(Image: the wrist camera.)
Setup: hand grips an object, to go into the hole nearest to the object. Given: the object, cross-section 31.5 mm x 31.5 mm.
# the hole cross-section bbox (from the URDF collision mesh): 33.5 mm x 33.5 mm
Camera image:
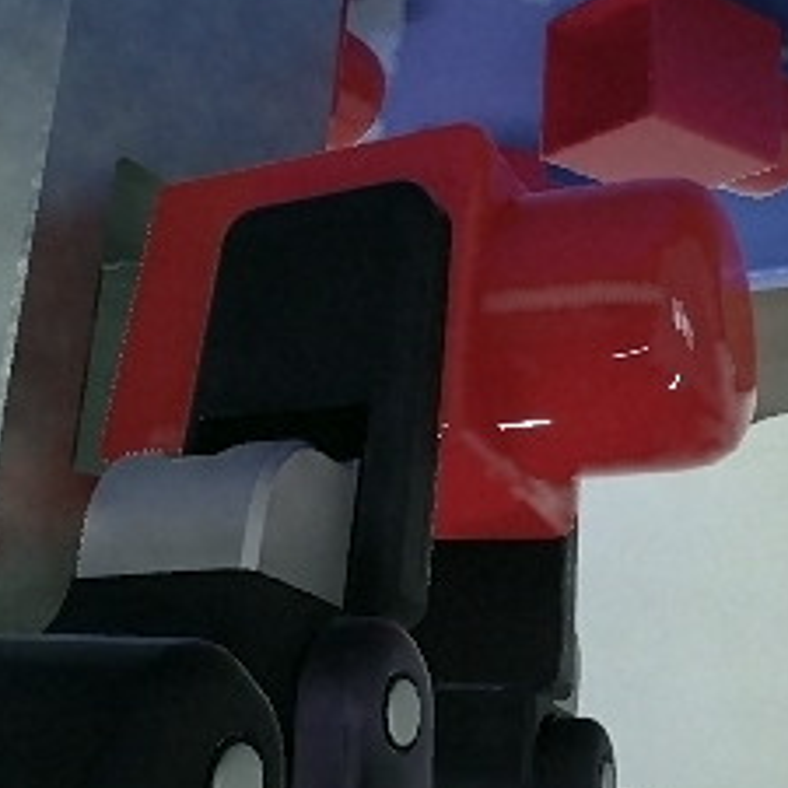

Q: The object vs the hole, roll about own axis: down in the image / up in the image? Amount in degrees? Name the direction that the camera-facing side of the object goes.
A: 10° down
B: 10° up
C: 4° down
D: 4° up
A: B

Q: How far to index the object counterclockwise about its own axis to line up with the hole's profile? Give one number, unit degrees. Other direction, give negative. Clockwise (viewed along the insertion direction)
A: 10

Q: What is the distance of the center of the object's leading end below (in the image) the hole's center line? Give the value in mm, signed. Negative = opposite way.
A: 3.2

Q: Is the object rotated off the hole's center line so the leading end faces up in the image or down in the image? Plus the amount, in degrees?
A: down, 4°

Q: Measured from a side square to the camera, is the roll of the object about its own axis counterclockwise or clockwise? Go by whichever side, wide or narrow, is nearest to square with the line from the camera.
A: clockwise

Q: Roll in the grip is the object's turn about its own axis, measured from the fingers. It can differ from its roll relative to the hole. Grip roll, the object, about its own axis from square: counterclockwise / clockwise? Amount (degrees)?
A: 0°

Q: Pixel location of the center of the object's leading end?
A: (218, 371)

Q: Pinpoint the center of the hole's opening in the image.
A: (192, 344)

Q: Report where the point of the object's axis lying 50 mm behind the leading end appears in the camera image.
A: (660, 324)

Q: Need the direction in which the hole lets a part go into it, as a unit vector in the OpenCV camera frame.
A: [-0.88, 0.03, 0.47]

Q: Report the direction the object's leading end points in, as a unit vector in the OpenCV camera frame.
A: [-0.87, 0.10, 0.48]

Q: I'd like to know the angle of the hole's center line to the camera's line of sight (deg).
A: 53°

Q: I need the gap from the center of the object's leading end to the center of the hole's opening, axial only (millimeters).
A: 3.5 mm

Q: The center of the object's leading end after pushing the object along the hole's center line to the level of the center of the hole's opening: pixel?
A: (193, 371)

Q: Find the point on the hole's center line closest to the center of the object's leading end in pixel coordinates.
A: (217, 343)

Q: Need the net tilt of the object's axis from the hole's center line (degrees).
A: 4°
